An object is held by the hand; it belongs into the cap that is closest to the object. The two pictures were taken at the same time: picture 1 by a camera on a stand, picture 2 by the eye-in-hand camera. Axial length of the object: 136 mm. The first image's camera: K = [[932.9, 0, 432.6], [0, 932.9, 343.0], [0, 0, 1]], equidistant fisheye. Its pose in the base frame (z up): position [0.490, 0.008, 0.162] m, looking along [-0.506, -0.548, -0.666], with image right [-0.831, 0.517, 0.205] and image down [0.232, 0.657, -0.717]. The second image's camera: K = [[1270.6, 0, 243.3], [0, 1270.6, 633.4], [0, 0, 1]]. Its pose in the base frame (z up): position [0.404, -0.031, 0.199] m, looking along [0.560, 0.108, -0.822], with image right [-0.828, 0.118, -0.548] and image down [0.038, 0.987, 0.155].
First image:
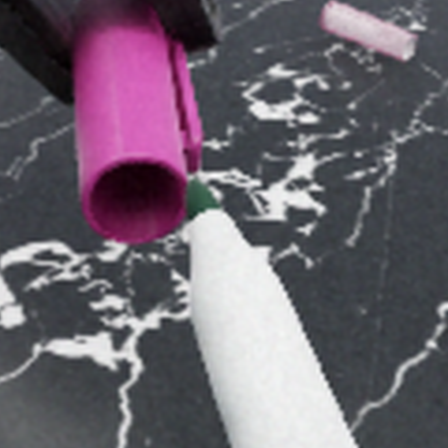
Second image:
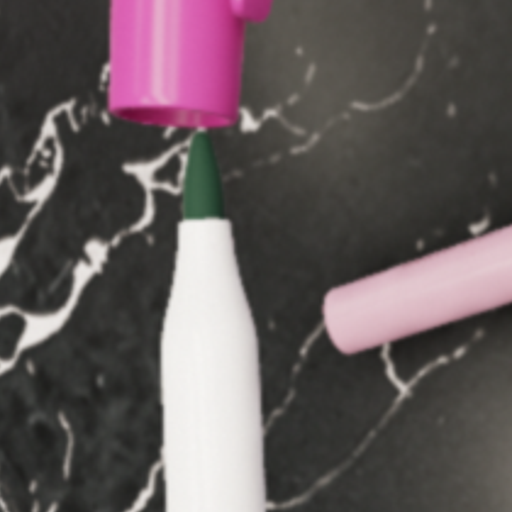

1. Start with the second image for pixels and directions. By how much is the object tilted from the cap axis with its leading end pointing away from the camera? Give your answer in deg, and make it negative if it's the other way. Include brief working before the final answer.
If it were straight, the object would be seen about 83° from end-on
It's seen about 81° from end-on
Its rear end leans 83 - 81 = 2° nearer to the camera, so its leading end points further from the camera
Final answer: +2
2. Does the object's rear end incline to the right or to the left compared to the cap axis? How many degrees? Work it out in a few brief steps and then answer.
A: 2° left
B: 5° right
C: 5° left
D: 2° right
Leading end at [201, 131]
20 mm back along its center line: [211, 387]
If it were straight, that would be at [187, 386]
The difference has a component of 23.4 px to the right
At about 12.03 px/mm, that's 23.4 / 12.03 = 1.9 mm
Its rear end leans asin(1.9 / 20) = 5° that way, so its leading end points to the left
Final answer: B
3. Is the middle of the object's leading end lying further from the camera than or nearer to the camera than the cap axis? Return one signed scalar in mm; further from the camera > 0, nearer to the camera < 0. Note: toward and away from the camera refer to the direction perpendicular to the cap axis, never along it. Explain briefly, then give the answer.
The second image: leading end at [201, 131], cap at [173, 117]
The first image: leading end at [193, 181], cap at [136, 202]
Let g be the gap along the axis, d the offset away from the second image's camera, and s the offset to the right in the second image
s ≈ 2.3 mm
In the second image it looks 0.9 mm out along the axis: 0.99 g + 0.14 d = 0.9
In the first image it looks 5.6 mm across the axis (right is positive): -0.68 d + 0.73 s = 5.6
Solving: g = 1.7 mm, d = -5.8 mm
Final answer: -5.8
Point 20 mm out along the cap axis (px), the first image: [157, 348]
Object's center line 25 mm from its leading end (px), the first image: [266, 379]
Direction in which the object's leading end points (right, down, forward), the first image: [-0.39, -0.72, 0.58]
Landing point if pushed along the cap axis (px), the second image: [202, 108]
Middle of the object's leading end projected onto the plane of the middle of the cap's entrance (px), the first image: [191, 171]
